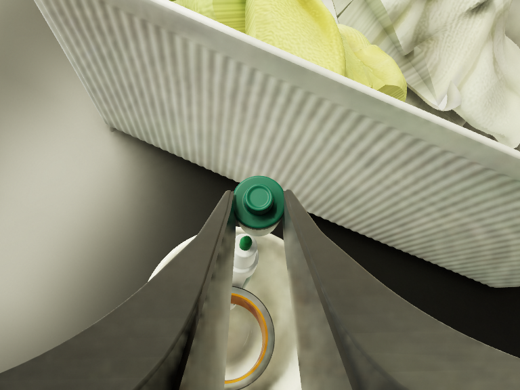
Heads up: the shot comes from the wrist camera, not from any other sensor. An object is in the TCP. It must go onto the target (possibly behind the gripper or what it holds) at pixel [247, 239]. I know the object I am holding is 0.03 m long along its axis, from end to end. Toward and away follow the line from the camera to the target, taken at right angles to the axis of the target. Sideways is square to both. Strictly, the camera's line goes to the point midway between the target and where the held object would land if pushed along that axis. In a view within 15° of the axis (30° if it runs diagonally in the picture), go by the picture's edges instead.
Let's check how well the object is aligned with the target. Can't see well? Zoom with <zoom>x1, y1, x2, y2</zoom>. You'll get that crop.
<zoom>210, 160, 310, 260</zoom>
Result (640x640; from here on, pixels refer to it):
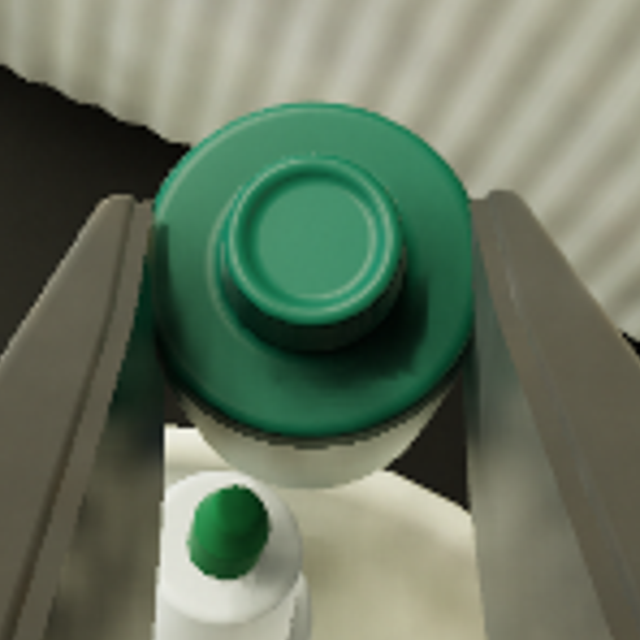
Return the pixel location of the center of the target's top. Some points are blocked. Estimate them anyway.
(238, 509)
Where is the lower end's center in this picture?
(309, 360)
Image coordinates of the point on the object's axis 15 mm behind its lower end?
(307, 301)
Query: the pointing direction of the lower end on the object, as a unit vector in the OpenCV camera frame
[0.00, 0.28, 0.96]
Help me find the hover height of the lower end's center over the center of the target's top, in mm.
7.1 mm
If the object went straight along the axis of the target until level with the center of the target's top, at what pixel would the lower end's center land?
(290, 393)
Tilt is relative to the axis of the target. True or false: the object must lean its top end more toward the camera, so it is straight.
False
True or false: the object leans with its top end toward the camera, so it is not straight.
True
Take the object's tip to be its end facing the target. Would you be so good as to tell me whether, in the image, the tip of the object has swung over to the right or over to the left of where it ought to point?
It has swung 7° over to the right.
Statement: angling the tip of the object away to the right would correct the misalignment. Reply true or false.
false
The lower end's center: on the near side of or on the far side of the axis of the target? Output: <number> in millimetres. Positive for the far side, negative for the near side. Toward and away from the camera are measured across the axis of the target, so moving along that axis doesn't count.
8.8
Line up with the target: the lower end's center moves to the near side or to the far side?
near side
